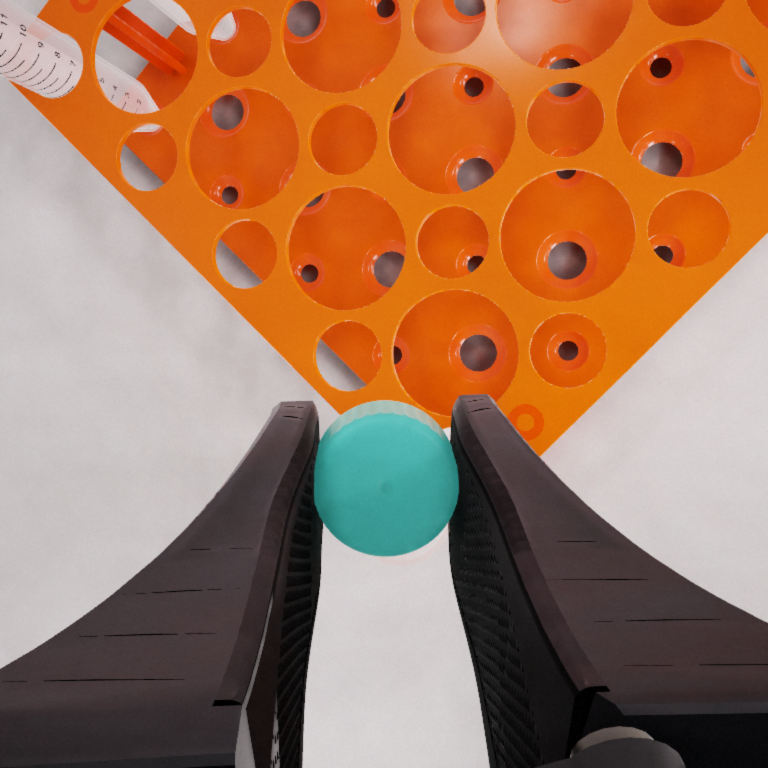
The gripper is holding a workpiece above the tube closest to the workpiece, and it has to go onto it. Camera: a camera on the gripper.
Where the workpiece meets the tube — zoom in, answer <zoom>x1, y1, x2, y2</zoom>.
<zoom>210, 220, 570, 580</zoom>
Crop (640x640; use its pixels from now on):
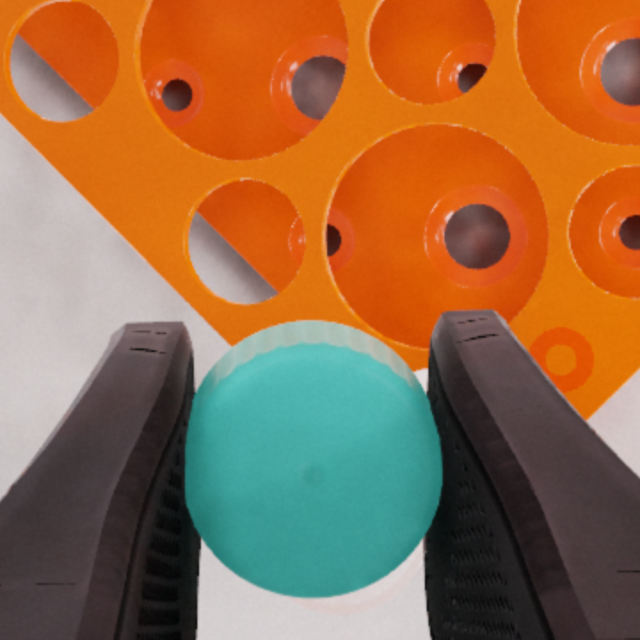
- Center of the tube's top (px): [334, 520]
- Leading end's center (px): [310, 444]
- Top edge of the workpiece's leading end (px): [310, 319]
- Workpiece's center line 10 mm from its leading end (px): [313, 473]
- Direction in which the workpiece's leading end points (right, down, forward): [-0.02, -0.11, 0.99]
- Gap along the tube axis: 6.1 mm
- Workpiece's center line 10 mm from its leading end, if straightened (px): [280, 464]
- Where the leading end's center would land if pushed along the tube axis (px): [326, 434]

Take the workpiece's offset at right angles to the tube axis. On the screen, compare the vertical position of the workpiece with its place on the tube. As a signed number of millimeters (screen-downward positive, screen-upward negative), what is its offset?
-7.6 mm

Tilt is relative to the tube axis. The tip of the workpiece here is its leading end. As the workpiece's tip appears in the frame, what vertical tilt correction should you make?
Tip tilted down

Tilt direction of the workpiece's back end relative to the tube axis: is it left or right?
Right

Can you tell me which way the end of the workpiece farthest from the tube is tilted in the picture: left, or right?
Right
